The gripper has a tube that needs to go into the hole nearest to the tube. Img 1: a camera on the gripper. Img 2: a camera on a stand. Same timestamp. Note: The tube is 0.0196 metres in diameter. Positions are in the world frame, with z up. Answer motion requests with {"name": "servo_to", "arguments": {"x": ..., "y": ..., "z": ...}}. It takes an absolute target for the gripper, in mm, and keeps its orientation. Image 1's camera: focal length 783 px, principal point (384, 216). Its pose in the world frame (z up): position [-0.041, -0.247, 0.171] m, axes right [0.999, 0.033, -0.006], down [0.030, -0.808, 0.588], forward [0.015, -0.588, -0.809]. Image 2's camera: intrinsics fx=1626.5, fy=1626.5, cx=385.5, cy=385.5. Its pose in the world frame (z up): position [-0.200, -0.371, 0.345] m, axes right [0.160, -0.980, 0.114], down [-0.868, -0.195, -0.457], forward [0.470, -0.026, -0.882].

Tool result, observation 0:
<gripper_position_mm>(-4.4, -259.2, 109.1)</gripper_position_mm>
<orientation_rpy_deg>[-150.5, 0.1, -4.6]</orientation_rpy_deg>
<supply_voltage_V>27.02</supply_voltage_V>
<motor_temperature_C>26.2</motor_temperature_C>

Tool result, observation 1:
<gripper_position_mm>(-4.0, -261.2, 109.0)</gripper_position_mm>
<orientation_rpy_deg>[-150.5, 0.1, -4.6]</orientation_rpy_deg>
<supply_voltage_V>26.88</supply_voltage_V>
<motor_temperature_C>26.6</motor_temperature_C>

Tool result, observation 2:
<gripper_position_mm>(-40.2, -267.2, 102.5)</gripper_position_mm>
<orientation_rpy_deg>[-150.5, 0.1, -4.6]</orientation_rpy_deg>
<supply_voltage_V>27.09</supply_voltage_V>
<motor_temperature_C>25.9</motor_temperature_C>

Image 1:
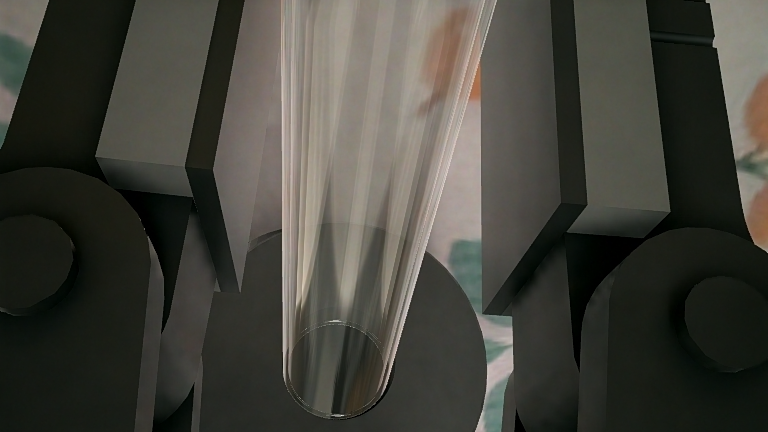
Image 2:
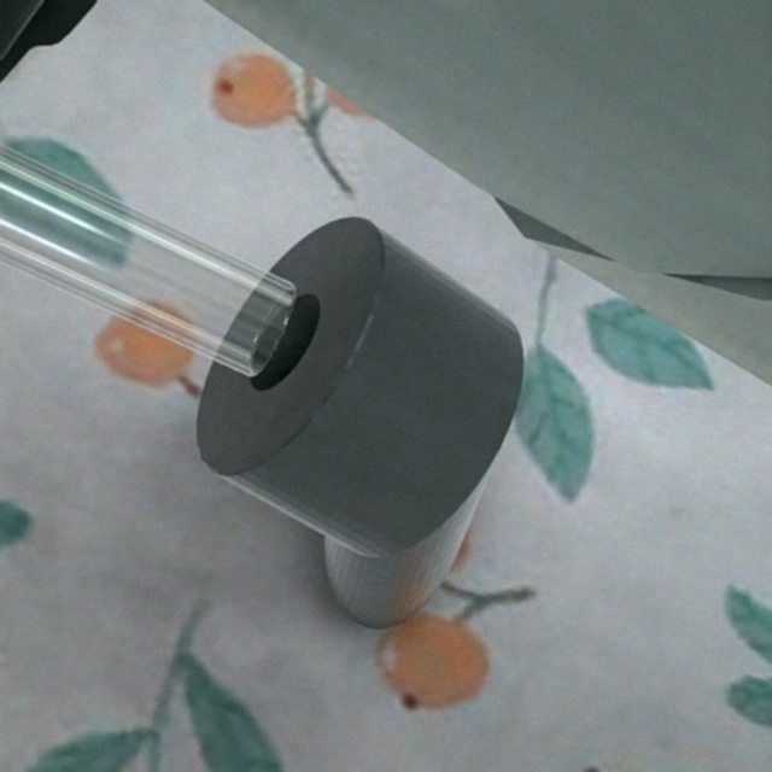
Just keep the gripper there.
{"name": "servo_to", "arguments": {"x": -40.2, "y": -267.2, "z": 102.5}}
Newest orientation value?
[-150.5, 0.1, -4.6]
